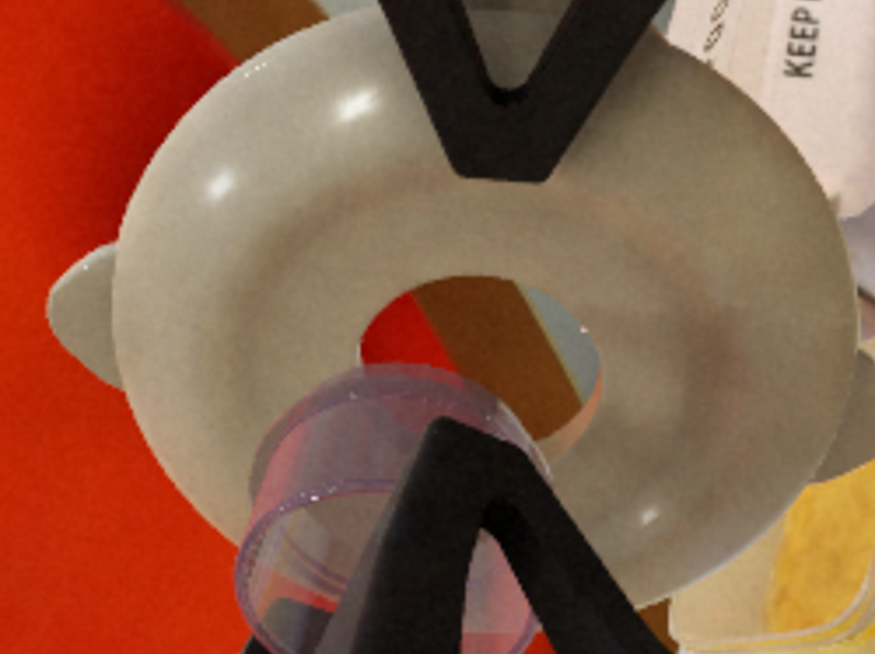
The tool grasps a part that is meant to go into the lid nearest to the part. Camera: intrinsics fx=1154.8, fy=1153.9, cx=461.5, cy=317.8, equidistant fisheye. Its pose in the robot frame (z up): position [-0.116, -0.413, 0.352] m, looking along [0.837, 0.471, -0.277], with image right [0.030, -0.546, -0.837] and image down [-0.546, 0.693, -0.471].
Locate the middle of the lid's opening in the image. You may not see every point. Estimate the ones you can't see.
(475,402)

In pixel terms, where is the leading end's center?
(406,468)

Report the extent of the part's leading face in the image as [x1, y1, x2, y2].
[279, 362, 534, 560]

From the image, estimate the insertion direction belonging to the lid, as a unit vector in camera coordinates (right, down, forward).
[0.07, -0.54, 0.84]

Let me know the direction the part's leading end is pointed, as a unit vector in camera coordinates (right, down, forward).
[0.06, -0.53, 0.85]

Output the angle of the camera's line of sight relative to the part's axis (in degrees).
40

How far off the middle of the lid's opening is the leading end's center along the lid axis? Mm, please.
24.5 mm

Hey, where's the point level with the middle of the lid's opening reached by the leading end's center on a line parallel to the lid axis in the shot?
(421,376)

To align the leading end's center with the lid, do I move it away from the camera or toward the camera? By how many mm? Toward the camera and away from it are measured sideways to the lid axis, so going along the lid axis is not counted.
4.1 mm away

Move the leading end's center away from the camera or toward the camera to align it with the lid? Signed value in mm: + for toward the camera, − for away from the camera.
-4.1

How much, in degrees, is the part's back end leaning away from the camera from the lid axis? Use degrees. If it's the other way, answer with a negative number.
-1

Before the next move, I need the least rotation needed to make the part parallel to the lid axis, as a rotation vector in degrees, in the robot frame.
[0, 0, -1]

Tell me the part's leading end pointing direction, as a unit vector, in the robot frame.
[1.00, 0.00, -0.03]

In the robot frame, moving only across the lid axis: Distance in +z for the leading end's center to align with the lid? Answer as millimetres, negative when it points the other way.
-10.6

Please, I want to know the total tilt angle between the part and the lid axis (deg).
1
